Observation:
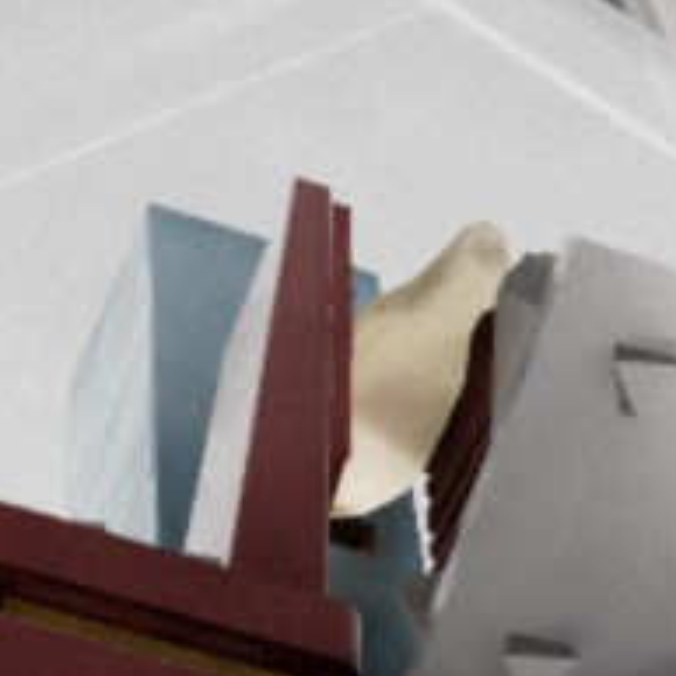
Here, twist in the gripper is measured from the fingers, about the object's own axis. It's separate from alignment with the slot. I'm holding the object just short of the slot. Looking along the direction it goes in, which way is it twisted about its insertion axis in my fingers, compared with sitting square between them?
Counterclockwise
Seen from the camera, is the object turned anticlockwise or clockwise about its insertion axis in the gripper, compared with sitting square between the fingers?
Anticlockwise
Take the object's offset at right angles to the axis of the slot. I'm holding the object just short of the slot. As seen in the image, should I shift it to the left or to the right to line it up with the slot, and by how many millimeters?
To the left, 2 mm
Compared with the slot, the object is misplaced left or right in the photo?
Right
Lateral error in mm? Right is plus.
2 mm
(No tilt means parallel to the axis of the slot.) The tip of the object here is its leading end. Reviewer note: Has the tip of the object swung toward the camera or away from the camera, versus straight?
The tip has swung 8° toward the camera.
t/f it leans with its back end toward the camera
false
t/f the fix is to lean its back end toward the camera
true
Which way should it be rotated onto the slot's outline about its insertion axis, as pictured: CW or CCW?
CW
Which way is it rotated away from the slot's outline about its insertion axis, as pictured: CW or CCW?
CCW
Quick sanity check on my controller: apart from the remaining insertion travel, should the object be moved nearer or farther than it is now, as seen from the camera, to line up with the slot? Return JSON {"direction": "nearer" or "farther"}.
{"direction": "nearer"}
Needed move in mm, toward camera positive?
2 mm
